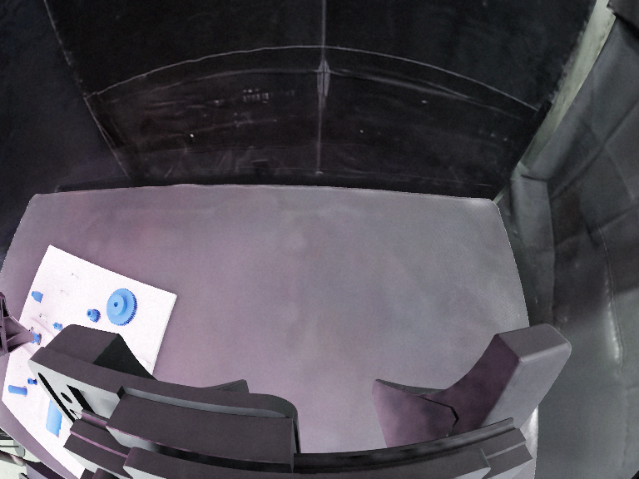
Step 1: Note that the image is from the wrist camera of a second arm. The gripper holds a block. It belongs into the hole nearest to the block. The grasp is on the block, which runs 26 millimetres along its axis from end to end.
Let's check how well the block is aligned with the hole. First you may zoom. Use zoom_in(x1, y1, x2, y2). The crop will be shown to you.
zoom_in(0, 280, 100, 380)
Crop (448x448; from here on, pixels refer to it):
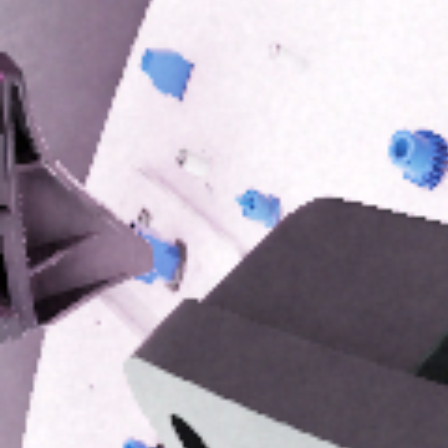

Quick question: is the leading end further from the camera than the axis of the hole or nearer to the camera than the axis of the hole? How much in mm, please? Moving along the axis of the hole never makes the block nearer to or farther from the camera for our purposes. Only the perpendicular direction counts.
Hard to tell from this view: somewhere between 10.0 mm nearer and 3.0 mm further. I'd look again from closer, or from another side.

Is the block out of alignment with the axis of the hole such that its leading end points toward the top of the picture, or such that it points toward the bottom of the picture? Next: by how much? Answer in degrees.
Hard to tell from this view: somewhere between 21.0° up and 9.0° down. A closer look or another angle would help.

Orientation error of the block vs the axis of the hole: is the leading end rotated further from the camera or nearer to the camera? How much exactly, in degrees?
Can't tell exactly from this view: probably between 12.0° nearer and 18.0° further. A closer look or another angle would help.
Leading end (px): [172, 264]
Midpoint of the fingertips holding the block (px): [144, 248]
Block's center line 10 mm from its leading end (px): [156, 258]
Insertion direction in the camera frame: [-0.03, 0.49, 0.87]
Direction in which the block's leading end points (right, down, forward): [-0.03, 0.50, 0.87]
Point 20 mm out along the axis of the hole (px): [144, 254]
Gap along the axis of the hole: 2.9 mm
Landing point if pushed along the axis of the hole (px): [177, 266]
